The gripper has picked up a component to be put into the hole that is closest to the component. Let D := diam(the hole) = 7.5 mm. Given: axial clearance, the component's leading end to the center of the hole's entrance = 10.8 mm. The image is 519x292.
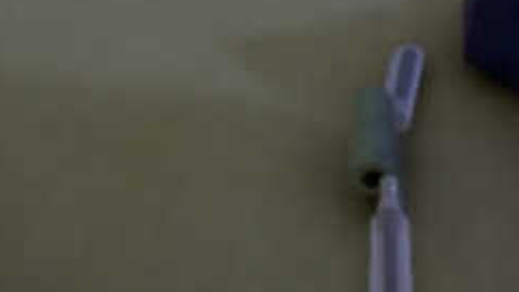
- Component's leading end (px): [388, 181]
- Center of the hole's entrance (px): [373, 179]
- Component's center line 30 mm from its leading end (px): [390, 261]
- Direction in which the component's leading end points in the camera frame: [-0.03, -0.66, 0.75]
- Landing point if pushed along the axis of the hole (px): [388, 155]
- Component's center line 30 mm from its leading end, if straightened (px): [390, 265]
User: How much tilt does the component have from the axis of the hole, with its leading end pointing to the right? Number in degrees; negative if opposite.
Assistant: 0
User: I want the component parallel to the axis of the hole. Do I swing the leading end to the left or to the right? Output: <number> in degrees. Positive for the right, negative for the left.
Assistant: 0
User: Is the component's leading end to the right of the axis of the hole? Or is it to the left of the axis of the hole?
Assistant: Right
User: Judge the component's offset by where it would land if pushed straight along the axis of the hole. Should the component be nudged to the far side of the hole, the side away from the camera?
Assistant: Yes
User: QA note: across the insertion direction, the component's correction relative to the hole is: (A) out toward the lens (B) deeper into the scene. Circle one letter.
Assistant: B
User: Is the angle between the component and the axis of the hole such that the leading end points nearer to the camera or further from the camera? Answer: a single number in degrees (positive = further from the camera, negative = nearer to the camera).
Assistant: +3
